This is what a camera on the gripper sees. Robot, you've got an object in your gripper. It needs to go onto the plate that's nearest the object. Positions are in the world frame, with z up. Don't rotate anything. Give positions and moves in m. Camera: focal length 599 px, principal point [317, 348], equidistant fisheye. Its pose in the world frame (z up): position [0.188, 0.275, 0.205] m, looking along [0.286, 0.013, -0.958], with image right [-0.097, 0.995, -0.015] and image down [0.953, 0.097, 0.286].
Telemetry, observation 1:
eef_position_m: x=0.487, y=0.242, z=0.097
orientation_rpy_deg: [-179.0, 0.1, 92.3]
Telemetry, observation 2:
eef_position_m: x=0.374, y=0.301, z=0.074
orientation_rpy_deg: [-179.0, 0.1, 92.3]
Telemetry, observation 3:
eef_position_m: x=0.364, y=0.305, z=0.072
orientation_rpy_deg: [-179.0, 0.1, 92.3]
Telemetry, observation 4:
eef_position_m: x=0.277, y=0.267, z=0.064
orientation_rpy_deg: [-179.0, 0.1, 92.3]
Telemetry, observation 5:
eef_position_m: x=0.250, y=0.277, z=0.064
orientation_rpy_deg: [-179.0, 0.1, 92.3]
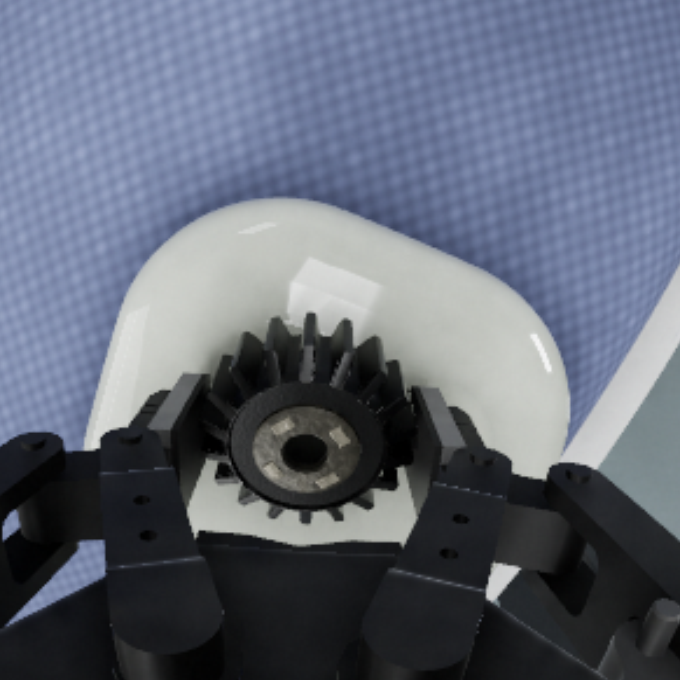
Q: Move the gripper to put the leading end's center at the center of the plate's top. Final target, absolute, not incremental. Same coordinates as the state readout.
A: x=0.279, y=0.283, z=0.059
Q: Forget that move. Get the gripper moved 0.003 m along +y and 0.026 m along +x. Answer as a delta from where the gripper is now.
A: x=0.026, y=0.003, z=0.000
